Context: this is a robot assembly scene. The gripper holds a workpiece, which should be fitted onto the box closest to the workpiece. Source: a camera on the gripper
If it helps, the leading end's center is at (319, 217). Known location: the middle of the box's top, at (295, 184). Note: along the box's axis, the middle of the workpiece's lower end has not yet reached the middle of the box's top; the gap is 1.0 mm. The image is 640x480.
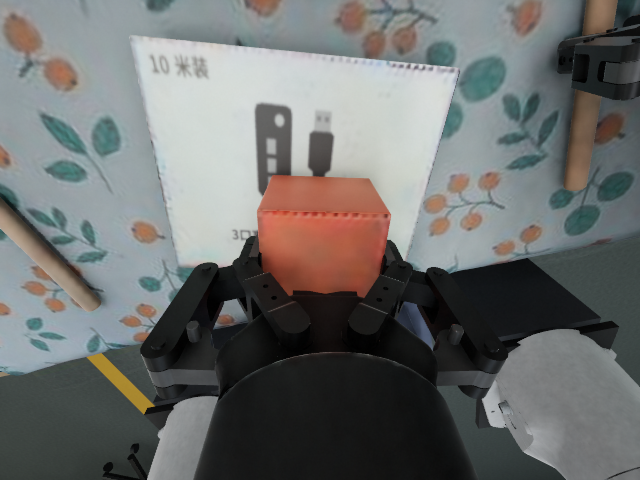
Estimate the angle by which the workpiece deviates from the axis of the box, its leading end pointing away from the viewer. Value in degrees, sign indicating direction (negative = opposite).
0

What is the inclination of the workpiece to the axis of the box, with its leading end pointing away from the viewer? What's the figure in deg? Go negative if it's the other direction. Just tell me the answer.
0

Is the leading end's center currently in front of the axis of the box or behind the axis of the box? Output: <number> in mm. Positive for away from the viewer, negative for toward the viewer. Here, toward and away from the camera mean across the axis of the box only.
+27

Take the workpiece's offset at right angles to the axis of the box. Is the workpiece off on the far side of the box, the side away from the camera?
Yes

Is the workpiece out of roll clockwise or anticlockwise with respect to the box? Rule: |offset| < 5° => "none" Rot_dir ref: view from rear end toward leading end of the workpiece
none

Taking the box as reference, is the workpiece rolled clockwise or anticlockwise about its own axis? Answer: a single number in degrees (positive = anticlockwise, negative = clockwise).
+2
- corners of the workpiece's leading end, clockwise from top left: (271, 174), (370, 177), (359, 254), (275, 253)
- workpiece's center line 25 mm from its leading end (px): (320, 232)
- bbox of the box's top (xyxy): [126, 33, 461, 278]
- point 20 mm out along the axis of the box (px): (294, 193)
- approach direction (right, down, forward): [-0.03, -0.49, 0.87]
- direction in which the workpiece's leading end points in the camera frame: [-0.03, -0.49, 0.87]
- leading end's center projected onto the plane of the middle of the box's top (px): (319, 217)
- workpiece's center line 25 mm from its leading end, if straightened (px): (320, 232)
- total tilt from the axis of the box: 1°
